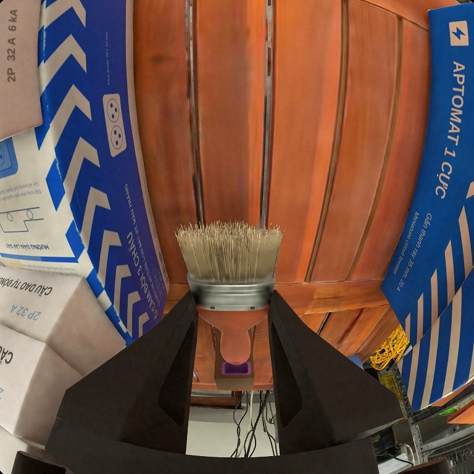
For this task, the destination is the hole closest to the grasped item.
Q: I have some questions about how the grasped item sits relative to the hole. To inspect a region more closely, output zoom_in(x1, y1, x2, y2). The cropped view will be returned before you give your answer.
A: zoom_in(200, 290, 300, 390)
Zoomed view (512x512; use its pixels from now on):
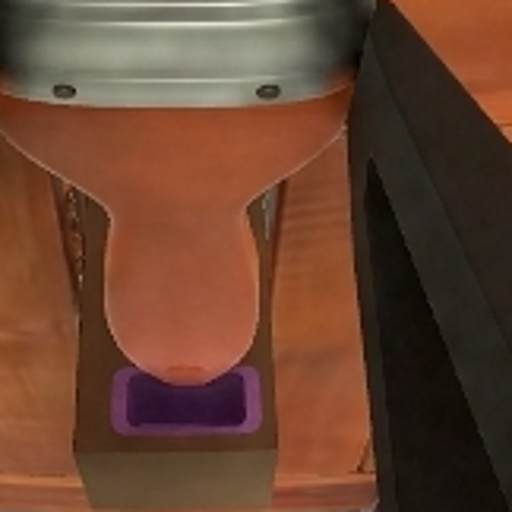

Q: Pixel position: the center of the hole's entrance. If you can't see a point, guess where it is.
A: [186, 400]

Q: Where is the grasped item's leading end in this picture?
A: [187, 367]

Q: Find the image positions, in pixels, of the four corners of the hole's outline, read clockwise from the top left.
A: [127, 373], [244, 372], [246, 426], [126, 428]

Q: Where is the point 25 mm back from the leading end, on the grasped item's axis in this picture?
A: [184, 329]

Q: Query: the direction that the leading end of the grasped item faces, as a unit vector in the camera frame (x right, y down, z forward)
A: [0.01, 0.71, 0.70]

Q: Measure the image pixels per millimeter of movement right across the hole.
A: 5.6

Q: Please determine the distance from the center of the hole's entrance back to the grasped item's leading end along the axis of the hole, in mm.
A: 5.8

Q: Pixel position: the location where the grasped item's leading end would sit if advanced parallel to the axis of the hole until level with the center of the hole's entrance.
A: [187, 379]

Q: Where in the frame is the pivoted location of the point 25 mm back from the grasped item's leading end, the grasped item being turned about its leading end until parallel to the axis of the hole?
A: [184, 306]

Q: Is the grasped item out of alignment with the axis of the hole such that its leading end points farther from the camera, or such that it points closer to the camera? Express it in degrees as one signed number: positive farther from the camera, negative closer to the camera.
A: 9

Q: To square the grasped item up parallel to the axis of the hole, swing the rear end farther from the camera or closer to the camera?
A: farther

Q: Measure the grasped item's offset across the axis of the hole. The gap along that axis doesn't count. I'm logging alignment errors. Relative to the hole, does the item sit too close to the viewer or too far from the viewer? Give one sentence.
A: It sits too far from the viewer.

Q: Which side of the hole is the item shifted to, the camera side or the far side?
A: The far side, 4.3 mm.

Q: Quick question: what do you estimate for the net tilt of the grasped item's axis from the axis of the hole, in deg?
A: 9
